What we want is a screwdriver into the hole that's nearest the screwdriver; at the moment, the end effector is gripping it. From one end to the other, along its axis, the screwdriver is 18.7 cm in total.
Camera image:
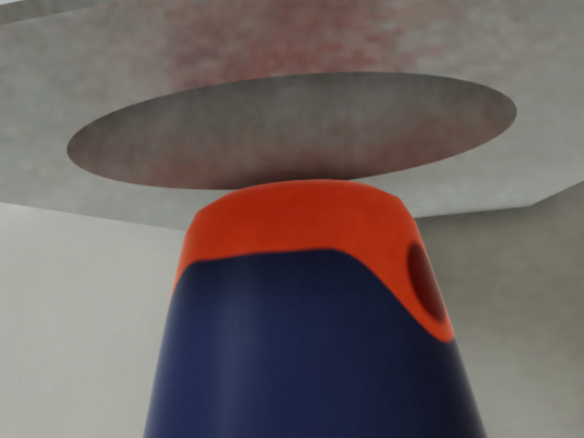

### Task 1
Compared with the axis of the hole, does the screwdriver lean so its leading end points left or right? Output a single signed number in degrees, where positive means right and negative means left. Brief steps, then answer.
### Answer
Leading end at (296, 192)
20 mm back along its center line: (307, 375)
If it were straight, that would be at (311, 373)
The difference has a component of 3.7 px left
At about 9.12 px/mm, that's 3.7 / 9.12 = 0.4 mm
Its rear end leans asin(0.4 / 20) = 1° that way, so its leading end points right
So: +1

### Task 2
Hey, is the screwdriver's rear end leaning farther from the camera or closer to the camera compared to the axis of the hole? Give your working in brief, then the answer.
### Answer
Leading end at (296, 192)
20 mm back along its center line: (307, 375)
If it were straight, that would be at (311, 373)
The difference has a component of 2.6 px closer to the camera
At about 1.87 px/mm, that's 2.6 / 1.87 = 1.4 mm
Its rear end leans asin(1.4 / 20) = 4° that way, so its leading end points farther from the camera
So: Closer

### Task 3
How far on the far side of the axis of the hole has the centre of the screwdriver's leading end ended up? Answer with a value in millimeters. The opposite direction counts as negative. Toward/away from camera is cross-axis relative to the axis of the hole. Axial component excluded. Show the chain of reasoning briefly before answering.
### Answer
Leading end at (296, 192), hole at (291, 152)
Gap along the axis ≈ 2.1 mm
Pushed straight in, it lands at (295, 176)
Its miss has a component of 23.4 px farther from the camera
Scale that way ≈ 1.89 px/mm
Offset = 23.4 / 1.89 = 12.4 mm
So: +12.4

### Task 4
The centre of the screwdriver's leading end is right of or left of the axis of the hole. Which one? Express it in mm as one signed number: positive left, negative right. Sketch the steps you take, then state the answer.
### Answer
Leading end at (296, 192), hole at (291, 152)
Gap along the axis ≈ 2.1 mm
Pushed straight in, it lands at (295, 176)
Its miss has a component of 2.0 px right
Scale that way ≈ 8.66 px/mm
Offset = 2.0 / 8.66 = 0.2 mm
So: -0.2
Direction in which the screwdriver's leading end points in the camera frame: [-0.06, -0.91, 0.42]
